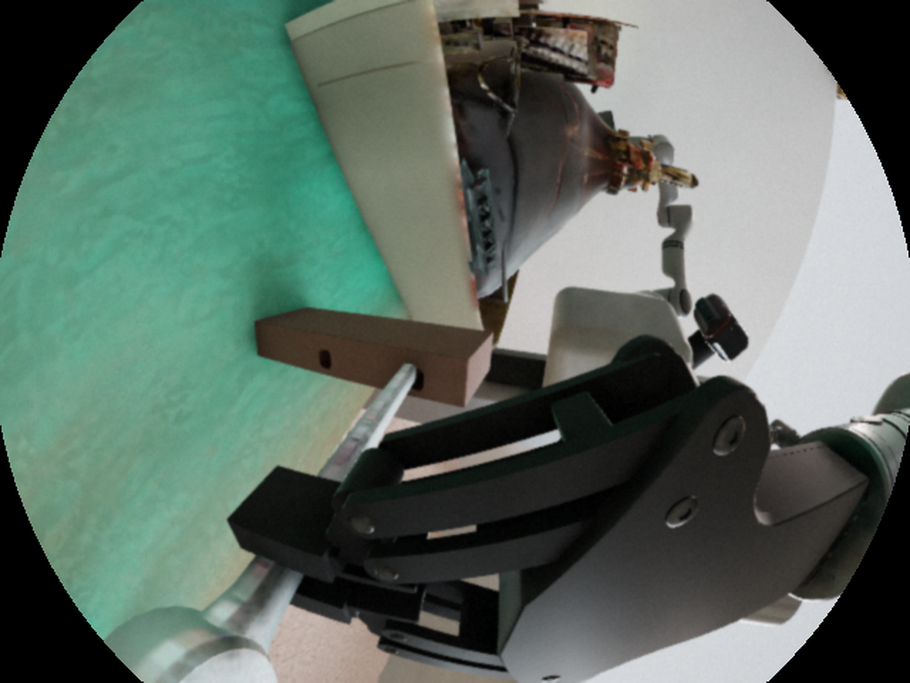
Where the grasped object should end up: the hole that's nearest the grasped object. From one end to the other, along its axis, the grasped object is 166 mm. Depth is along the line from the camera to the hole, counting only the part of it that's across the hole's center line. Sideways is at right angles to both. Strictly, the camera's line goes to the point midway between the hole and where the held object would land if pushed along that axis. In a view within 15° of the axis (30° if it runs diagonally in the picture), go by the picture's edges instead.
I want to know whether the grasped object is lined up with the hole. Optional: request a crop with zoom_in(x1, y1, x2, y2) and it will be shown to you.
zoom_in(330, 310, 480, 460)
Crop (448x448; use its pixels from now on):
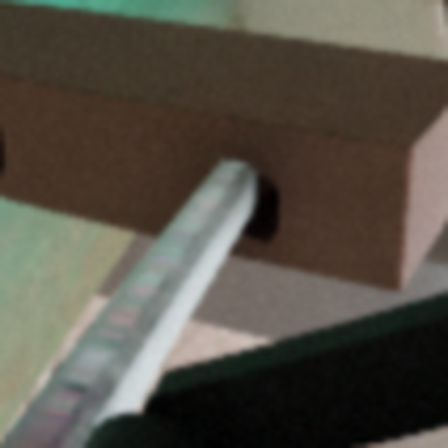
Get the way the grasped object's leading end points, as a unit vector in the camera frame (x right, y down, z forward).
[0.09, -0.24, 0.97]
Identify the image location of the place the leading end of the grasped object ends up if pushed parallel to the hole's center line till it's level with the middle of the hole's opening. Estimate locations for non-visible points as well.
(246, 178)
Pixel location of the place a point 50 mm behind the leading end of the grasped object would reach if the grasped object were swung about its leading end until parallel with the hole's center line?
(57, 325)
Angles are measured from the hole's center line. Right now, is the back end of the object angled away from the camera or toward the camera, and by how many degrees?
Toward the camera, 10.6 degrees
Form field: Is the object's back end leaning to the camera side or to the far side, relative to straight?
The back end leans 10.6° to the camera side.
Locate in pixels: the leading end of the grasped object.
(236, 186)
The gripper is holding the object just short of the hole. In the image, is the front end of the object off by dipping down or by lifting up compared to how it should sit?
up
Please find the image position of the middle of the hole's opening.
(254, 207)
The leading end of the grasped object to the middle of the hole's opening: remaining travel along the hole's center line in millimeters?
4 mm
